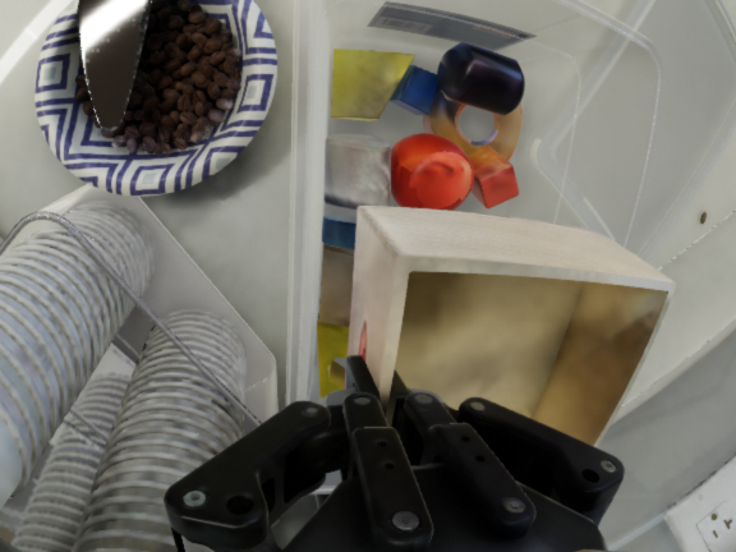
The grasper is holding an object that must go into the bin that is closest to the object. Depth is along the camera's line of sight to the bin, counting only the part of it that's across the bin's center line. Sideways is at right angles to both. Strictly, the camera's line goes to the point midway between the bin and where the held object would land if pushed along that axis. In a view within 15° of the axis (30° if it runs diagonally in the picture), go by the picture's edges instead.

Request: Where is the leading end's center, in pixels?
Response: (470, 336)
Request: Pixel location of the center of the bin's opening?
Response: (482, 296)
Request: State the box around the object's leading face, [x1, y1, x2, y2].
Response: [339, 205, 596, 432]
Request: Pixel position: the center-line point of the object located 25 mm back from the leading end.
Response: (489, 364)
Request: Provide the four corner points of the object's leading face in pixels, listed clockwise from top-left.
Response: (356, 205), (596, 230), (529, 418), (339, 432)
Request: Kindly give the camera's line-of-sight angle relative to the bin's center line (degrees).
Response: 39°
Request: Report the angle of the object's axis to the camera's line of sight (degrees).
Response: 41°
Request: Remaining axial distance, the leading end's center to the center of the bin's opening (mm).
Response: 8 mm
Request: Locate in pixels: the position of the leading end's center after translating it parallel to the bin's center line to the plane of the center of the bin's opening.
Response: (464, 327)
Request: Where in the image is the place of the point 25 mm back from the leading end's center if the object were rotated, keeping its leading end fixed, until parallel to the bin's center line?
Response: (489, 364)
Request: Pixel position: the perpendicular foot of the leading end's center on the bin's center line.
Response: (489, 304)
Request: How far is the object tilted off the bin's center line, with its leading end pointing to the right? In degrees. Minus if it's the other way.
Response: -1
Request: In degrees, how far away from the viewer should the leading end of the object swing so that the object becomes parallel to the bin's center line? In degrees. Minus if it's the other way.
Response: 0
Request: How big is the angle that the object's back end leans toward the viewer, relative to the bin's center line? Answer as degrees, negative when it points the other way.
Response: 0
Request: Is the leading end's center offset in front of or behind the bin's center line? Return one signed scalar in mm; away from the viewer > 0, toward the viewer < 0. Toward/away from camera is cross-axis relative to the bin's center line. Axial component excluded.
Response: 9
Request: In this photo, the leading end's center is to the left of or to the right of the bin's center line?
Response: Left
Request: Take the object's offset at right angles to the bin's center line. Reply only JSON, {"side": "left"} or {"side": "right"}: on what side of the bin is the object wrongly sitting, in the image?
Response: {"side": "left"}
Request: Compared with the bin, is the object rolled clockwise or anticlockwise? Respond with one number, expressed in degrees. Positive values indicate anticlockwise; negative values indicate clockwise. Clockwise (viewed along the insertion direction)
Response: 2
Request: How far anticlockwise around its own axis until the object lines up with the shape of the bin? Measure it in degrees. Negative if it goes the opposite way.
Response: -2
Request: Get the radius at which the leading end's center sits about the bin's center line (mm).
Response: 20 mm
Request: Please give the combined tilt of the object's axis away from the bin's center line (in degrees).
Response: 1°
